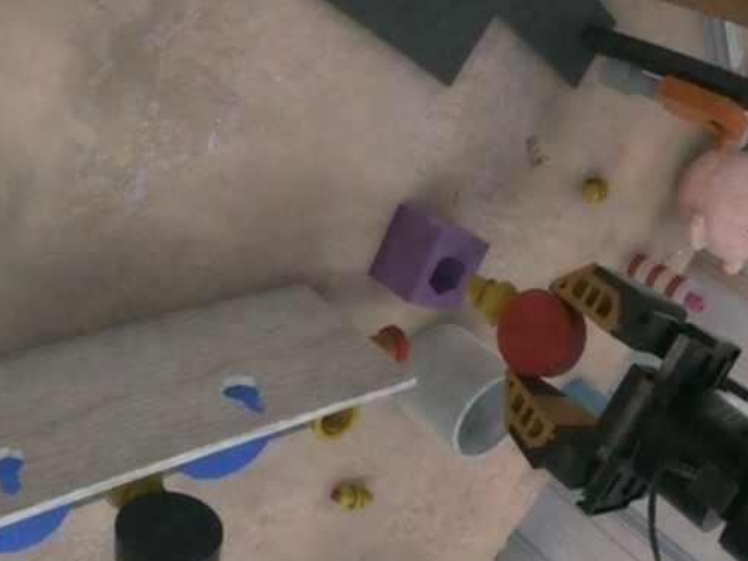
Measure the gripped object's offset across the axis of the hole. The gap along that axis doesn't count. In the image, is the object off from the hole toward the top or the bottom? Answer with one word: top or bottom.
top
